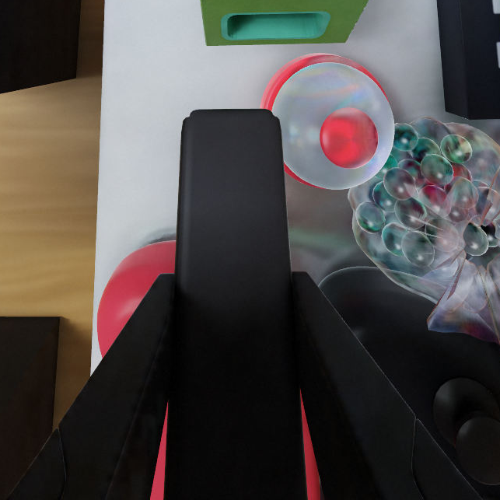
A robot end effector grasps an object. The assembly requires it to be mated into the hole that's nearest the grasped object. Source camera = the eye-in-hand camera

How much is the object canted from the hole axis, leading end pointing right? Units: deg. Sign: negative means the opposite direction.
1.4
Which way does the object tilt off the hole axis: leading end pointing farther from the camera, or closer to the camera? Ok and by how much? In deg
Closer, 8.5 degrees
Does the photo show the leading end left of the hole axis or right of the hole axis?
Left
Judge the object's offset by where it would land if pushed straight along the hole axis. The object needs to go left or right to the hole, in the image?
Right
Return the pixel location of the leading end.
[231, 110]
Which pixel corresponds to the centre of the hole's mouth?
[274, 26]
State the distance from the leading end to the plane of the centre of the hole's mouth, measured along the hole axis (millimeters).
27.6 mm
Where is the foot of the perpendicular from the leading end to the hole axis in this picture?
[283, 107]
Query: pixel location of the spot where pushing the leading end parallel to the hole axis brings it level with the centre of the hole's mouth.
[229, 29]
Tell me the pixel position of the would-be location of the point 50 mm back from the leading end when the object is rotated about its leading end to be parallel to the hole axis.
[236, 344]
